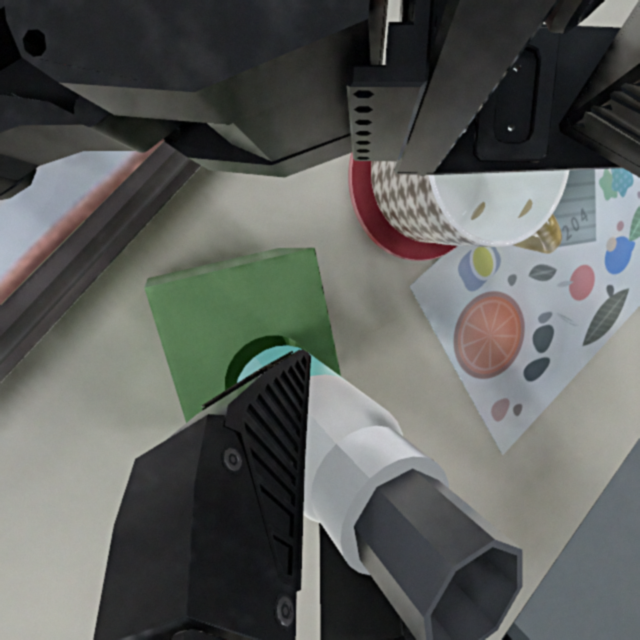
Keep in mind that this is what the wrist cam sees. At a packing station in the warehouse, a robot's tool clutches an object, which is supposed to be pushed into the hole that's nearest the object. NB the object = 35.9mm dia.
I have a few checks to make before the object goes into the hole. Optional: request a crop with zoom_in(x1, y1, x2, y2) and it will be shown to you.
zoom_in(220, 250, 610, 640)
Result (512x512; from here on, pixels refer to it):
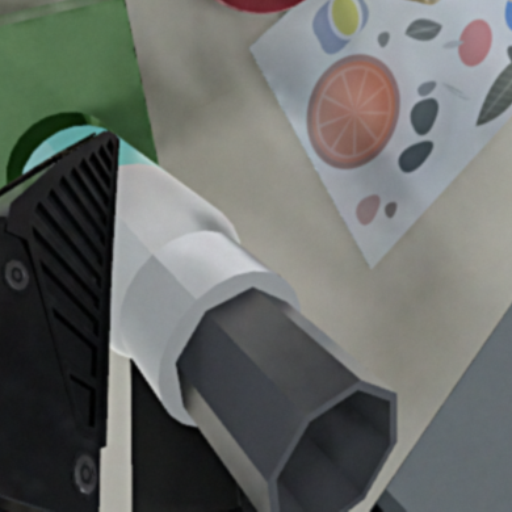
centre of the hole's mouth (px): (67, 171)
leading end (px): (76, 181)
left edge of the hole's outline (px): (6, 178)
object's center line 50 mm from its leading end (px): (156, 266)
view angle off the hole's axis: 22°
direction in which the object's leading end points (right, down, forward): [-0.44, -0.23, 0.87]
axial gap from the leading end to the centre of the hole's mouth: 5.5 mm
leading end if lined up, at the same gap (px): (72, 176)
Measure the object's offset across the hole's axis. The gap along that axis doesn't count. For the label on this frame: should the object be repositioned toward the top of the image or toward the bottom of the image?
Top
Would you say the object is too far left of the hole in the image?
No
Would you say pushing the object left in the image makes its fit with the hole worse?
No
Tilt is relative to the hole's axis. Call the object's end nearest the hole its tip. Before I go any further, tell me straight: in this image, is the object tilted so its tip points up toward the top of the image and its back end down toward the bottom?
Yes
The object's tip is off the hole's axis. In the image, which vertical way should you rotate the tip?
Down
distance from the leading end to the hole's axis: 2.2 mm
